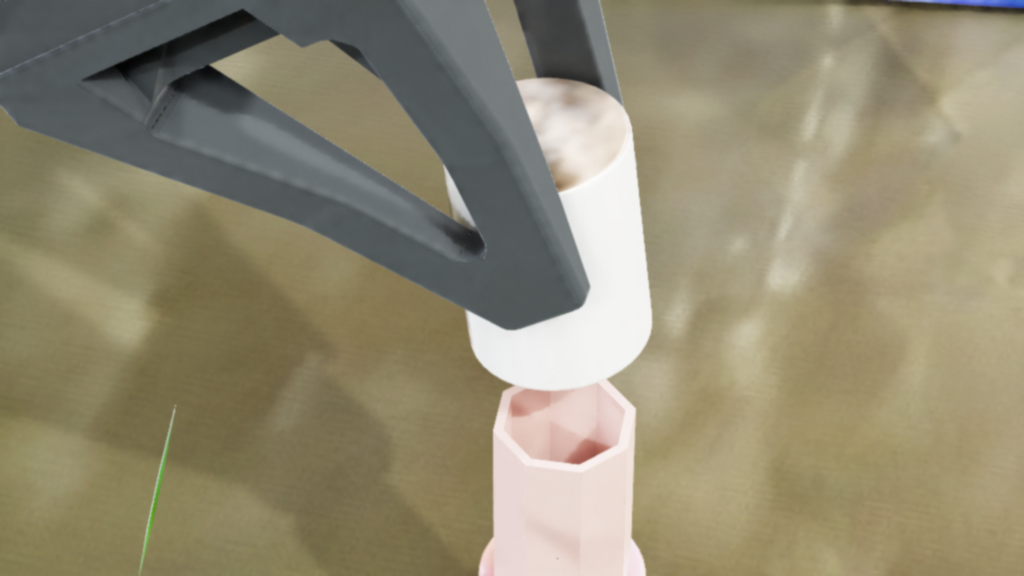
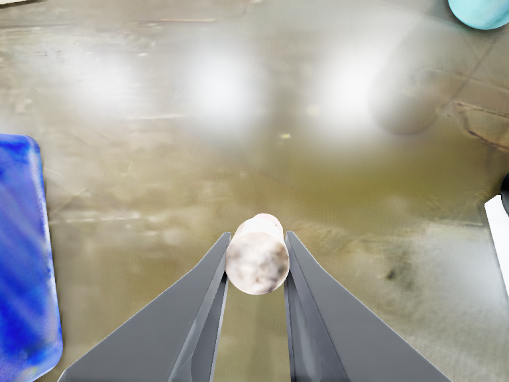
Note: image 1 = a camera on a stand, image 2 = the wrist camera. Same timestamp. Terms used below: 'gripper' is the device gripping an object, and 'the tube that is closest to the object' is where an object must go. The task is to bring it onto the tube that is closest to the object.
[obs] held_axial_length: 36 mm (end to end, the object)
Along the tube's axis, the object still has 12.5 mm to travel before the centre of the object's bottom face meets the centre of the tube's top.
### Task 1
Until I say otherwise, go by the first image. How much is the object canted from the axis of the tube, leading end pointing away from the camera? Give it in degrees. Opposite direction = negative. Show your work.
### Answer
If it were straight, the object would be seen about 45° from end-on
It's seen about 48° from end-on
Its tail end leans 48 - 45 = 3° further from the camera, so its leading end points nearer to the camera
Answer: -3

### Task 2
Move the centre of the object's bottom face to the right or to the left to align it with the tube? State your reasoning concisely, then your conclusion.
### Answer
Leading end at (561, 330), tube at (564, 420)
Gap along the axis ≈ 12.5 mm
Pushed straight on, it lands at (560, 391)
Its miss has a component of 4.9 px to the left
Scale that way ≈ 6.96 px/mm
Offset = 4.9 / 6.96 = 0.7 mm
Answer: Right

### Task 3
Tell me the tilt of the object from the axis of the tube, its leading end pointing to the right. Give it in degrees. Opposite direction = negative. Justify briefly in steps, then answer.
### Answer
Leading end at (561, 330)
10 mm back along its center line: (554, 277)
If it were straight, that would be at (561, 279)
The difference has a component of 7.7 px to the left
At about 7.16 px/mm, that's 7.7 / 7.16 = 1.1 mm
Its tail end leans asin(1.1 / 10) = 6° that way, so its leading end points to the right
Answer: 6

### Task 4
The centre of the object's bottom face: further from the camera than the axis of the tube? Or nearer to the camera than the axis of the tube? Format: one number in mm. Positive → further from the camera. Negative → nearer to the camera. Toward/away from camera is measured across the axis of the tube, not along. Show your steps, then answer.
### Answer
Leading end at (561, 330), tube at (564, 420)
Gap along the axis ≈ 12.5 mm
Pushed straight on, it lands at (560, 391)
Its miss has a component of 28.5 px further from the camera
Scale that way ≈ 5.04 px/mm
Offset = 28.5 / 5.04 = 5.7 mm
Answer: 5.7
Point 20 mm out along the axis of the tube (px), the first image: (566, 321)
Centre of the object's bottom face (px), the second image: (258, 241)
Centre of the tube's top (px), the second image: (266, 235)
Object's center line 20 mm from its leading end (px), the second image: (257, 251)
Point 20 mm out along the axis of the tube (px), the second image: (268, 239)
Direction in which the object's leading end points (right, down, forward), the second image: [0.03, -0.03, 1.00]
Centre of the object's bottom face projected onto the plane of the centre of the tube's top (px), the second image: (257, 238)
